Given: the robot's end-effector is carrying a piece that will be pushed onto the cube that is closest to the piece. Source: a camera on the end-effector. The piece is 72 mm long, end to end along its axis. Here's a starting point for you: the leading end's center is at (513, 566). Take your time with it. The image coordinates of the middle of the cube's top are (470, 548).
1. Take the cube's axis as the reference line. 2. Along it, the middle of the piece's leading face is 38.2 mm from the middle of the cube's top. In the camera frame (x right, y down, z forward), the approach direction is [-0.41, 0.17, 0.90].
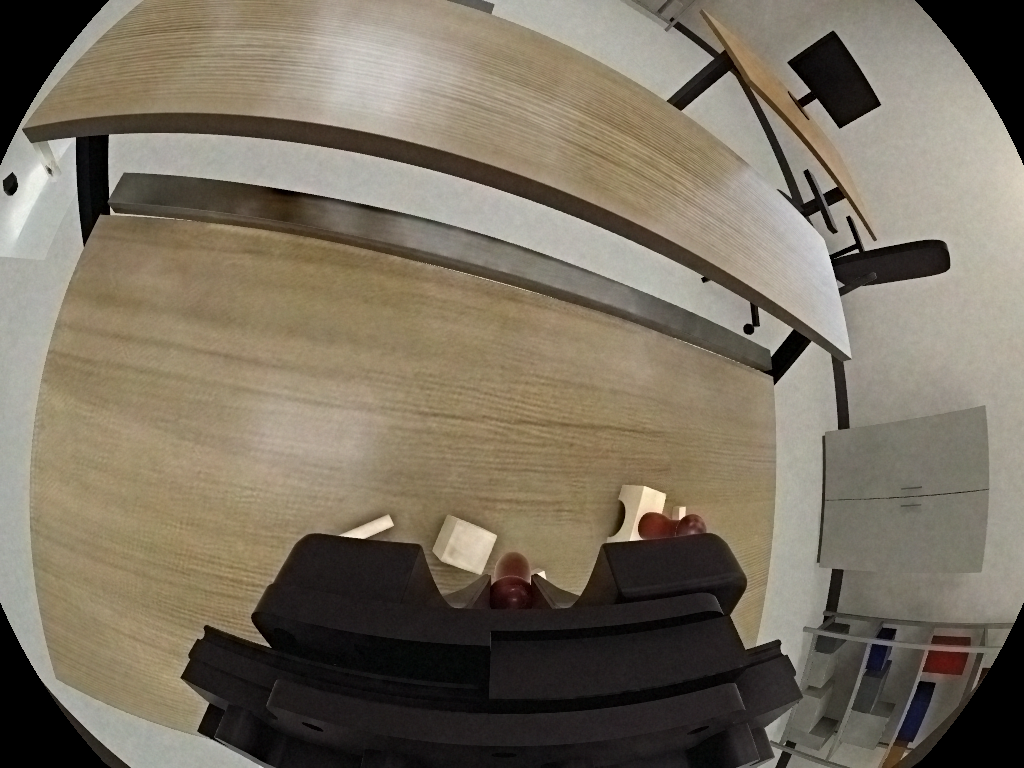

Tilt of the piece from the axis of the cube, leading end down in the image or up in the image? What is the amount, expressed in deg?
4° down
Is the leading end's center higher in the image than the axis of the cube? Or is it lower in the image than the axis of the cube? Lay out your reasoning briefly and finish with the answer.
Leading end at (513, 566), cube at (470, 548)
Gap along the axis ≈ 38.2 mm
Pushed straight on, it lands at (488, 551)
Its miss has a component of 4.1 px down in the image
Scale that way ≈ 1.47 px/mm
Offset = 4.1 / 1.47 = 2.8 mm
Answer: Lower
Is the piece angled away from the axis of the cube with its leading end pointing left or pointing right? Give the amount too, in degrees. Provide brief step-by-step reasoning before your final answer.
Leading end at (513, 566)
50 mm back along its center line: (512, 590)
If it were straight, that would be at (558, 592)
The difference has a component of 42.5 px left
At about 2.06 px/mm, that's 42.5 / 2.06 = 20.6 mm
Its rear end leans asin(20.6 / 50) = 24° that way, so its leading end points right
Answer: 24° right
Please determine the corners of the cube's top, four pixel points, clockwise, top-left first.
(458, 520), (498, 535), (481, 575), (441, 561)
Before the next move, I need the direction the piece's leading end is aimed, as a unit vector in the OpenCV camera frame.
[0.01, 0.26, 0.97]
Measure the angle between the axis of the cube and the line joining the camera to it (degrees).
22
